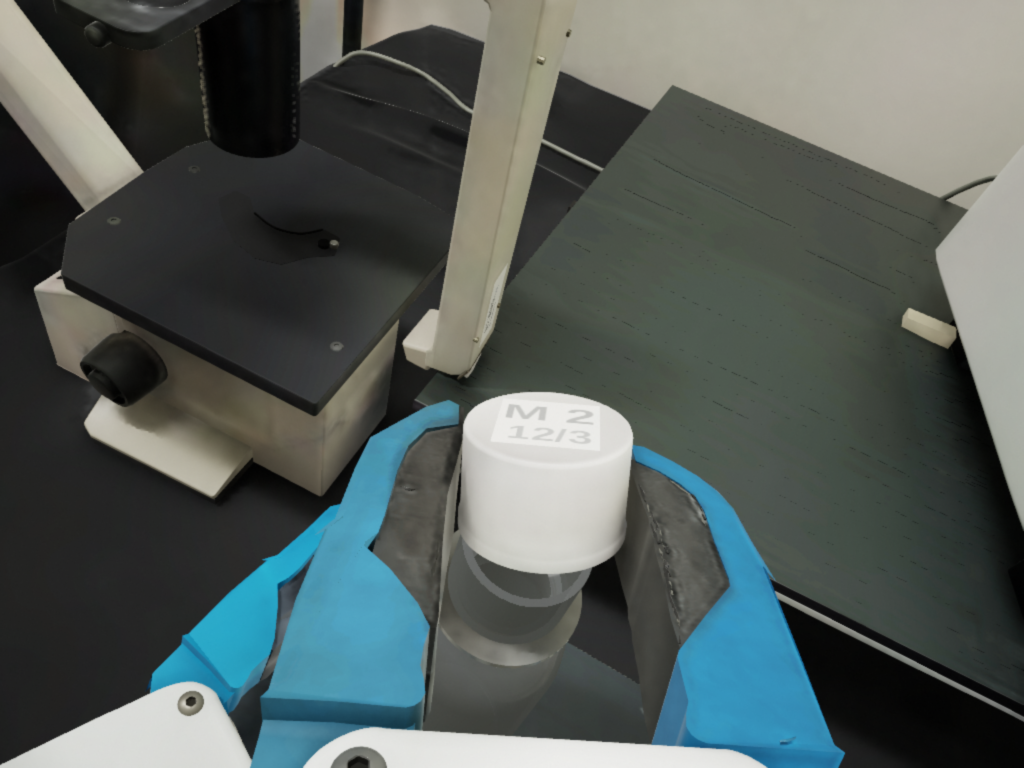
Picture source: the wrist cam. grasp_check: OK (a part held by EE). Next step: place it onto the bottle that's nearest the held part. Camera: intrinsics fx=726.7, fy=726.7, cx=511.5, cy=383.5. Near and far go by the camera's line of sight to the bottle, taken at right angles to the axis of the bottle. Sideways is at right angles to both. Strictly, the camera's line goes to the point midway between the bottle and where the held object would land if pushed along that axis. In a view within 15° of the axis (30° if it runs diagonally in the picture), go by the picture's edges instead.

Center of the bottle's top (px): (528, 542)
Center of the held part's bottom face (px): (541, 521)
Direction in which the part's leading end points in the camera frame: [-0.04, 0.92, 0.38]
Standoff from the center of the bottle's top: 11.2 mm
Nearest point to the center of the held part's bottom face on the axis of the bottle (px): (539, 521)
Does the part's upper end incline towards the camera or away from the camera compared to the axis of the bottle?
Away
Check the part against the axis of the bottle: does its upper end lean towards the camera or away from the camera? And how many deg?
21° away
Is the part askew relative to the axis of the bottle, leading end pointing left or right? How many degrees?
19° right
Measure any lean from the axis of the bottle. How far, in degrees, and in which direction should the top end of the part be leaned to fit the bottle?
19° to the right
